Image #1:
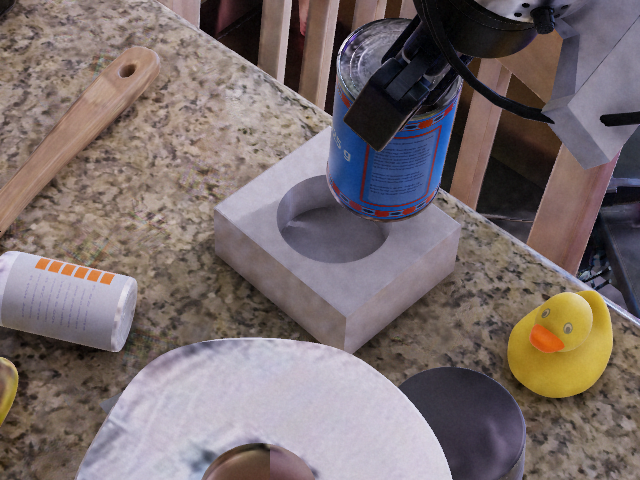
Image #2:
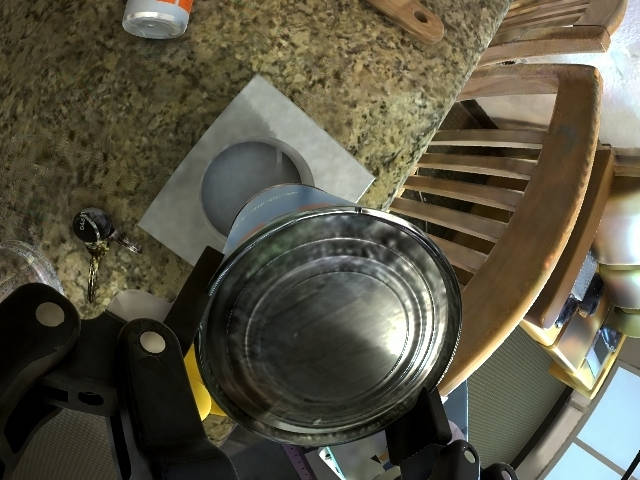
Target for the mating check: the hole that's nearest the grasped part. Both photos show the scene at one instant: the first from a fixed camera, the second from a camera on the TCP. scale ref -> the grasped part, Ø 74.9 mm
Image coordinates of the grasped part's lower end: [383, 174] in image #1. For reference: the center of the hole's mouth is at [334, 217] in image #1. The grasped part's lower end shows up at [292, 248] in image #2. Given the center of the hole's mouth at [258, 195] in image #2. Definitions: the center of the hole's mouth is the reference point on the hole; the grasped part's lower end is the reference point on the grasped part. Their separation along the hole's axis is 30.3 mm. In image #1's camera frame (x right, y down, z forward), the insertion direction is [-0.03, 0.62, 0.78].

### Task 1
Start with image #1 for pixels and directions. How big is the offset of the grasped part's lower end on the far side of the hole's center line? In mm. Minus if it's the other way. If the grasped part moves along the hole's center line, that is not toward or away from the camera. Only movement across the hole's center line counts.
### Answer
14.9
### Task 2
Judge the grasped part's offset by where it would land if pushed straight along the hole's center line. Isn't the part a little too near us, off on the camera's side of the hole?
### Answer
No
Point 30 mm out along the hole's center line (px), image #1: [336, 188]
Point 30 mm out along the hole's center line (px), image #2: [264, 197]
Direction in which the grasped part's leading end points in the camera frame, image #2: [-0.19, -0.21, 0.96]
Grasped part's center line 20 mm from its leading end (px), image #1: [386, 156]
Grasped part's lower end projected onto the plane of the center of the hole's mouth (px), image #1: [380, 204]
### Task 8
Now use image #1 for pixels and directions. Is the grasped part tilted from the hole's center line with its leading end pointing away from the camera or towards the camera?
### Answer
Away
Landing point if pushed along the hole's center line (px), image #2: [282, 239]
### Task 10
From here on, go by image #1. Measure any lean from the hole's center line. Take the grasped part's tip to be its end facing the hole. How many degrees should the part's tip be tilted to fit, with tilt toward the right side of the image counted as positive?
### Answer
2°
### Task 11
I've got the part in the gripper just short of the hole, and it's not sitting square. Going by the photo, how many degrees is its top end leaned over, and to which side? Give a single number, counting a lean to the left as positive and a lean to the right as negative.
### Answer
-2°
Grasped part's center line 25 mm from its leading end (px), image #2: [298, 260]
